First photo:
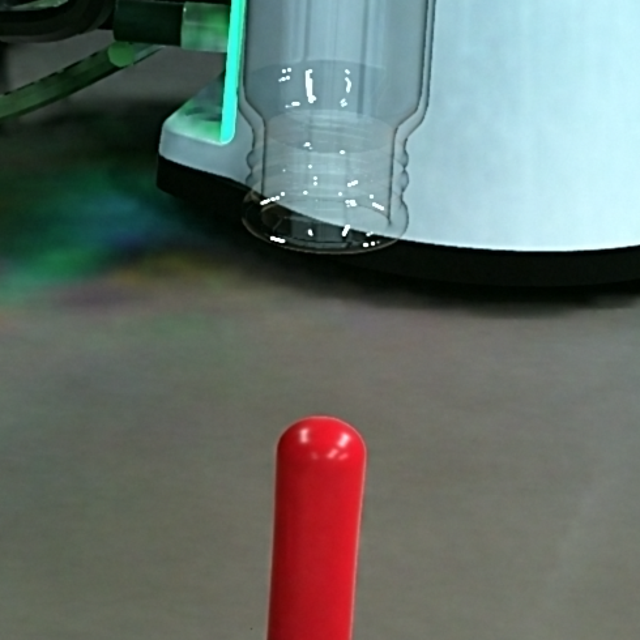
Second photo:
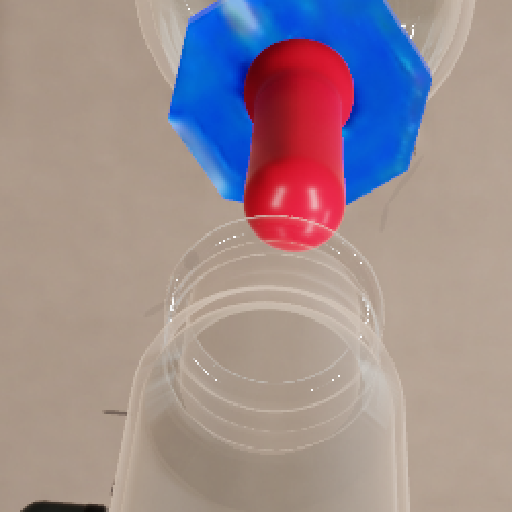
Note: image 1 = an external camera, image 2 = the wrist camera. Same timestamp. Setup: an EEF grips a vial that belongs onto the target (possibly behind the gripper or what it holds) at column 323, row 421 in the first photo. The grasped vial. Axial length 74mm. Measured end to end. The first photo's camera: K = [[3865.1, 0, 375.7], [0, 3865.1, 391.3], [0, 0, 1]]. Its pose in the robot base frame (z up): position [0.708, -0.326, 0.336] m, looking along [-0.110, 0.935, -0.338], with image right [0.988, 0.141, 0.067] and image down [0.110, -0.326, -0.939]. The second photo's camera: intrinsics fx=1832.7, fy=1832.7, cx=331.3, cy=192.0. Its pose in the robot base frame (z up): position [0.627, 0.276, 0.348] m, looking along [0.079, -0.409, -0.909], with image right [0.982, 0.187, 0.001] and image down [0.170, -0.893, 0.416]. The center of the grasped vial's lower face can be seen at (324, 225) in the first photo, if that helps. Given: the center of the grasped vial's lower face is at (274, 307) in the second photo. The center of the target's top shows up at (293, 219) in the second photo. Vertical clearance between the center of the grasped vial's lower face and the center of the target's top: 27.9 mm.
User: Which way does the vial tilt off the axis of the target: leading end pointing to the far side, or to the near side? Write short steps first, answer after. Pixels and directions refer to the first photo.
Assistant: Leading end at (324, 225)
30 mm back along its center line: (336, 20)
If it were straight, that would be at (338, 16)
The difference has a component of 3.2 px to the near side
At about 1.81 px/mm, that's 3.2 / 1.81 = 1.8 mm
Its tail end leans asin(1.8 / 30) = 3° that way, so its leading end points to the far side
So: far side
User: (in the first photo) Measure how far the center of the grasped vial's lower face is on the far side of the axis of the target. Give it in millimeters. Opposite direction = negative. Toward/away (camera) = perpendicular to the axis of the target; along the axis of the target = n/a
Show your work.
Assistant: The first photo: leading end at (324, 225), target at (323, 421)
The second photo: leading end at (274, 307), target at (293, 219)
Let g be the gap along the axis, d the offset away from the first photo's camera, and s the offset to the right in the first photo
s ≈ -1.6 mm
In the first photo it looks 27.2 mm out along the axis: 0.94 g + 0.35 d = 27.2
In the second photo it looks 9.4 mm out along the axis: 0.43 g - 0.9 d + 0.01 s = 9.4
Solving: g = 27.9 mm, d = 2.9 mm
So: 2.9
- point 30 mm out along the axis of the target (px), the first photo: (336, 218)
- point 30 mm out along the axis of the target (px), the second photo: (288, 341)
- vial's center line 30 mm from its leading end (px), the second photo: (262, 477)
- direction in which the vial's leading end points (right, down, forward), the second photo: [0.01, -0.47, 0.88]
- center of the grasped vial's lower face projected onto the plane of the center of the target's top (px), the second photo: (281, 197)
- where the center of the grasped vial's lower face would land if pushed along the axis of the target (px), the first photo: (312, 413)
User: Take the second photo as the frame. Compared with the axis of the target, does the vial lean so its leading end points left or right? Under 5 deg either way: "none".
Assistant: none
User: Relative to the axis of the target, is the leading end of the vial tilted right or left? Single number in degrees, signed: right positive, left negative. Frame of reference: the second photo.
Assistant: 0
